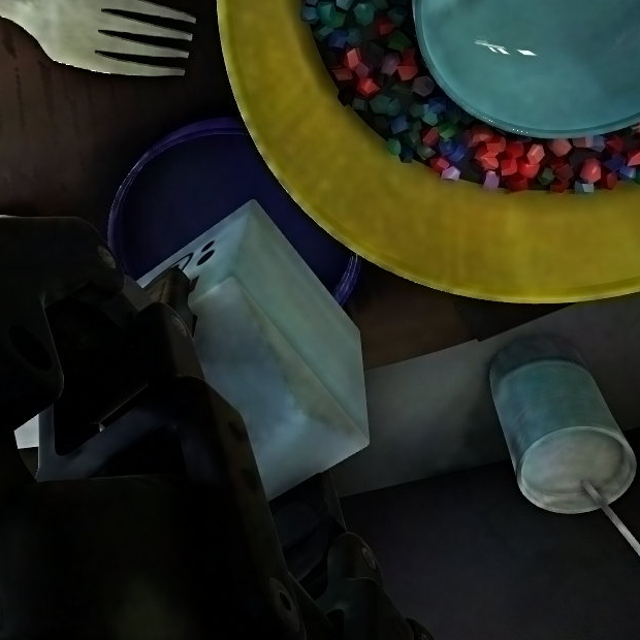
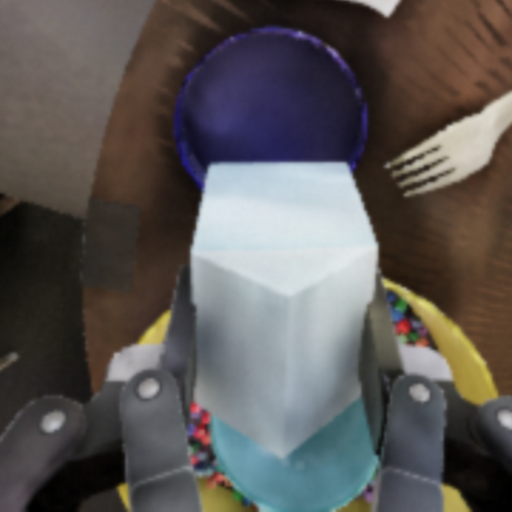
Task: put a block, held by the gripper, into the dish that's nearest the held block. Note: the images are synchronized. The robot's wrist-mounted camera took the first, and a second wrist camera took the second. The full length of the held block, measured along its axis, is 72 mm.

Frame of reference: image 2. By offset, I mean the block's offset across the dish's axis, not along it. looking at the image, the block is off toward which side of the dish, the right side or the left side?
the right side

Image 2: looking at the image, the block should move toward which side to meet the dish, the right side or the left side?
the left side

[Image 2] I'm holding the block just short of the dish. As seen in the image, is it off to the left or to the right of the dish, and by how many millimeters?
To the right, 9.4 mm

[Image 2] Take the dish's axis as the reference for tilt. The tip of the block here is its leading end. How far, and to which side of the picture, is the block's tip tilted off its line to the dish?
7° to the left

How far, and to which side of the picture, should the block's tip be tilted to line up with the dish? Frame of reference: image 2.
7° to the right

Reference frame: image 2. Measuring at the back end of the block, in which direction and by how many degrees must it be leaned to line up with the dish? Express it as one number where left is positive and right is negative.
+7°

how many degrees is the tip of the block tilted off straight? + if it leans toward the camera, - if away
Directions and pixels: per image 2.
+5°

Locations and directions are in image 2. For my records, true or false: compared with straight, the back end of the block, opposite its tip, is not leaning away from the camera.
False

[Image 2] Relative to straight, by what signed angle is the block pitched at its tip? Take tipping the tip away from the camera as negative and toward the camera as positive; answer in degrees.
+5°

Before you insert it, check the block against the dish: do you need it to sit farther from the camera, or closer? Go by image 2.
Closer

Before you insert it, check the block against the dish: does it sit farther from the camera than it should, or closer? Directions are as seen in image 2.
Farther

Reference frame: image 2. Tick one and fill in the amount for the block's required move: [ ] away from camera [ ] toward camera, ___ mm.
Toward camera, 15.5 mm
